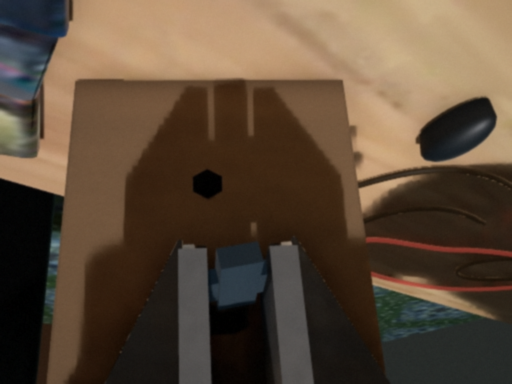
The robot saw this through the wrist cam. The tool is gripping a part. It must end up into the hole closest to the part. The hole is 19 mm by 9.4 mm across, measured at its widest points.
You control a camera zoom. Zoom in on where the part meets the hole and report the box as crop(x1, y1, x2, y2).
crop(160, 204, 340, 384)
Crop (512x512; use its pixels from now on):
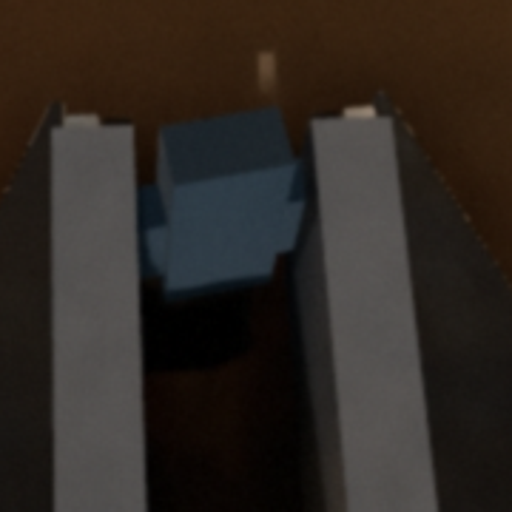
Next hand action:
Tilt the part's rear end 5.5° to the near side, pivoting on its leading end. Turn it 9.6° clockwise, as seen from its rear end. Move the part 5.6 mm left and 2.8 mm to the near side. Then slide it straight in.
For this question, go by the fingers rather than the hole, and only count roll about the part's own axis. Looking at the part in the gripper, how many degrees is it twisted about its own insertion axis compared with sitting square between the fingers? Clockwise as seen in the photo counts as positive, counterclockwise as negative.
-8.9°
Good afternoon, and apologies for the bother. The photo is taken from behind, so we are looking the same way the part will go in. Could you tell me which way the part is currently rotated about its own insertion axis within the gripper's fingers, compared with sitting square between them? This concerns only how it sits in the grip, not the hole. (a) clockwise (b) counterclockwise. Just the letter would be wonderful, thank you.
b
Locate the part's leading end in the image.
(211, 264)
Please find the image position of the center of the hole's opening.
(143, 318)
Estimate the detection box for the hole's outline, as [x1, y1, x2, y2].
[34, 265, 252, 374]
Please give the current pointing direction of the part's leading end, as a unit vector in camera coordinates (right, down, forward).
[-0.07, 0.53, 0.85]
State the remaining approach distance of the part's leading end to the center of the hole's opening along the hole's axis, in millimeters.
Unclear when looking along the axis: about 5 to 21 mm. A side view would settle it.
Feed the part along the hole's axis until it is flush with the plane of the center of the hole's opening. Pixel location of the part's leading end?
(208, 291)
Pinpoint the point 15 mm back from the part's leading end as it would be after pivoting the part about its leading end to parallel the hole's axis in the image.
(218, 208)
